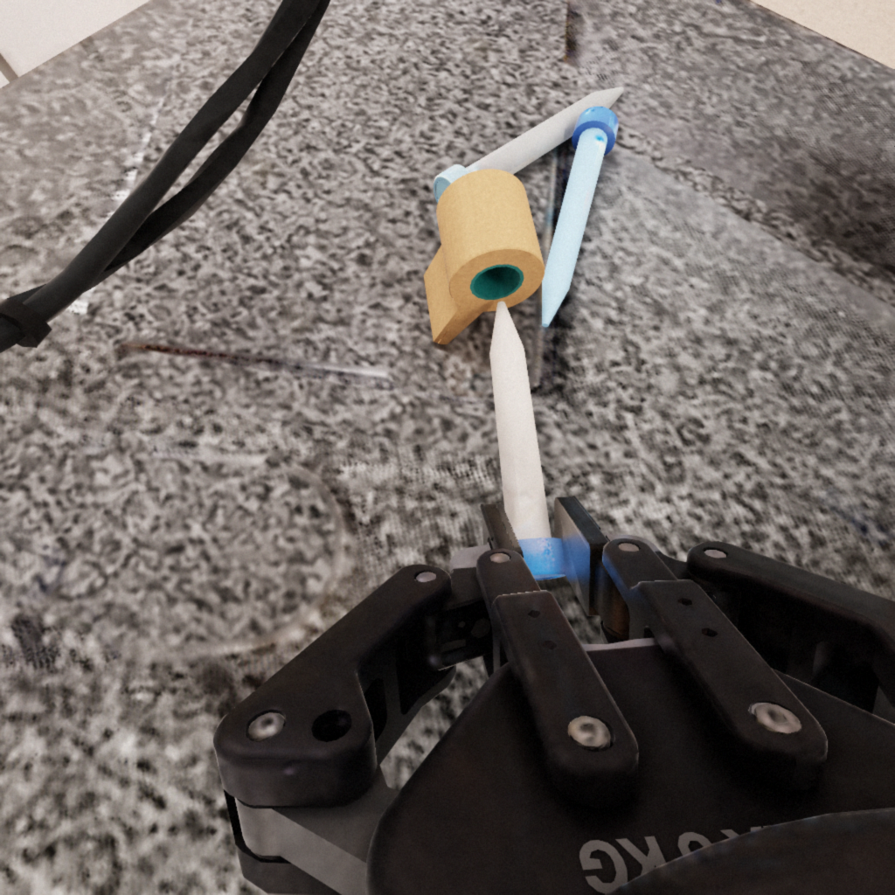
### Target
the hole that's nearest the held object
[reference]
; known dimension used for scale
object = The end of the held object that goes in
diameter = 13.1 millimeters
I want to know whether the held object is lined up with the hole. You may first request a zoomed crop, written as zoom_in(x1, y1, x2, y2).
zoom_in(390, 230, 590, 430)
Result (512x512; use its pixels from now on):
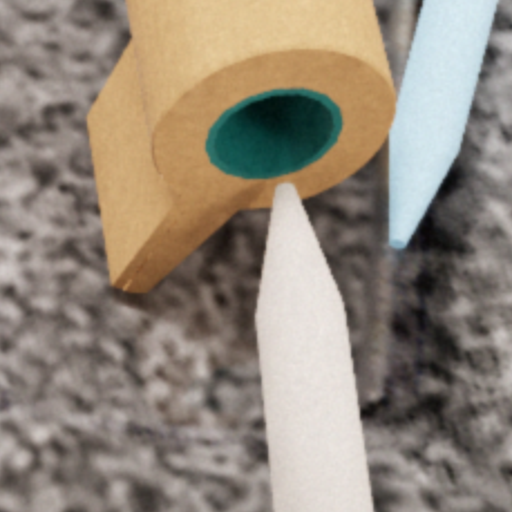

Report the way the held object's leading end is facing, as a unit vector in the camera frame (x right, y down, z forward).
[-0.06, -0.94, 0.34]

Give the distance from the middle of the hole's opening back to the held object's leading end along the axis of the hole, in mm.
3.7

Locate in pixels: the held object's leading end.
(284, 188)

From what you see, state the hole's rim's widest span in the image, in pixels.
122

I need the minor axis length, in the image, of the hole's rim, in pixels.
74

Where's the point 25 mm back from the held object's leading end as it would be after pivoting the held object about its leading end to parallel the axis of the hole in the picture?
(314, 329)

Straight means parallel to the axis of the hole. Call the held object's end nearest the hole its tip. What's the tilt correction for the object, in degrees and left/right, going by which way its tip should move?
4.1° left

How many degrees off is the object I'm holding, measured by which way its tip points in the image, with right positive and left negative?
4.1°

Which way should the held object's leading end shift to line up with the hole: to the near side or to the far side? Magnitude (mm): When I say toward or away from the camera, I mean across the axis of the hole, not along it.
8.4 mm to the near side

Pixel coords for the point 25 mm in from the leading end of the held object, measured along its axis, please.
(301, 330)

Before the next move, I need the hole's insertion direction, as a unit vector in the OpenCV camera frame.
[-0.14, -0.93, 0.34]

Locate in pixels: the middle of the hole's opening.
(274, 135)

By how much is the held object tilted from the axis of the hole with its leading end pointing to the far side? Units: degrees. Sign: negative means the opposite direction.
1.2
